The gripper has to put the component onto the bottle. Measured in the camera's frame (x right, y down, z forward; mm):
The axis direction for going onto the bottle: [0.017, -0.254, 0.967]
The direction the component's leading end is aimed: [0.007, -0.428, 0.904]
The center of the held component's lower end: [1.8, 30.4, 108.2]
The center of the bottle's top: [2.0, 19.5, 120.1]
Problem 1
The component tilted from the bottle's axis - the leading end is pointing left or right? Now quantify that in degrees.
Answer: 1° left

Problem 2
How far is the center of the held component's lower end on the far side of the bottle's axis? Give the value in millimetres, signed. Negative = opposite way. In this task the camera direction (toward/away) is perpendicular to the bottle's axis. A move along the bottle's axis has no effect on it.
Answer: +7.5

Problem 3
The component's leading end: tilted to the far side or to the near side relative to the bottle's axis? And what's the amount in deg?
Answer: 11° to the near side
